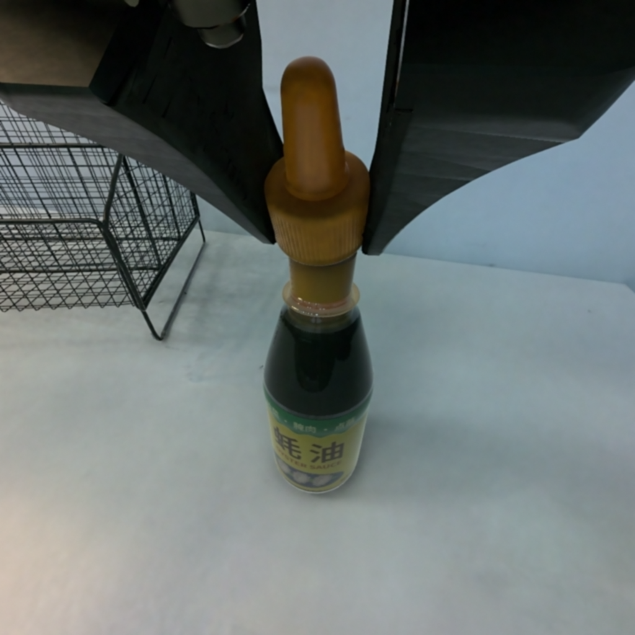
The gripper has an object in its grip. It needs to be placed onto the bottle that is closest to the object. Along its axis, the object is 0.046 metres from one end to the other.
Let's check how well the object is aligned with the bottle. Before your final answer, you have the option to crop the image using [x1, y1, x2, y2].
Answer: [150, 0, 500, 350]
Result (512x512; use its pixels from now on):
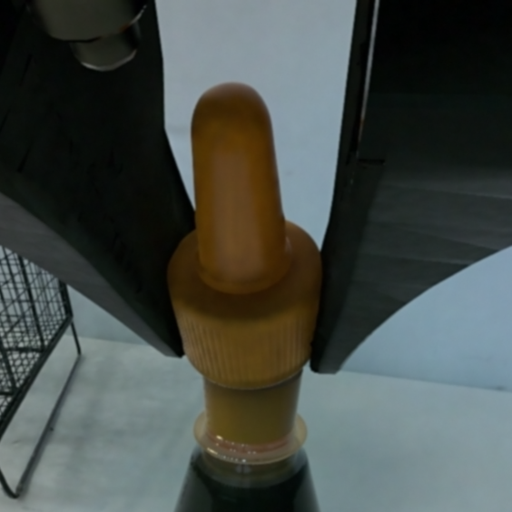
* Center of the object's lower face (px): (250, 334)
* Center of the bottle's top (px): (252, 365)
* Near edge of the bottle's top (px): (251, 391)
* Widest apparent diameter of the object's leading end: 135 px
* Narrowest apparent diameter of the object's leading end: 104 px
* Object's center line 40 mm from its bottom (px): (232, 140)
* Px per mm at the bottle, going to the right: 4.0
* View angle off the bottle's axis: 64°
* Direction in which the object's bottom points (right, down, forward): [0.08, 0.43, 0.90]
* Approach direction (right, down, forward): [-0.02, 0.78, 0.63]
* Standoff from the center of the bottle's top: 9.2 mm
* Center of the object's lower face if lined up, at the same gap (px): (253, 329)
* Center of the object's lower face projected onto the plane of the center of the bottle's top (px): (249, 371)
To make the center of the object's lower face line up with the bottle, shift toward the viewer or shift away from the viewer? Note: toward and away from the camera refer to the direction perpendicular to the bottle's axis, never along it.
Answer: Away
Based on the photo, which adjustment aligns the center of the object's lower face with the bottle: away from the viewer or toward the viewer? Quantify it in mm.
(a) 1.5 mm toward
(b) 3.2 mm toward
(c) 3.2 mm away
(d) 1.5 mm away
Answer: c
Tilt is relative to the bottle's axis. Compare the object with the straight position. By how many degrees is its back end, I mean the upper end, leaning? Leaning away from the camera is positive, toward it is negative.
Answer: -25°
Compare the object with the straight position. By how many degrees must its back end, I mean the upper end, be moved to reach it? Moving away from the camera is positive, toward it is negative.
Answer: +25°
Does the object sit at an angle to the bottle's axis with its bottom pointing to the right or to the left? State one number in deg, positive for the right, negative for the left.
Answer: 5
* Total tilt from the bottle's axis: 26°
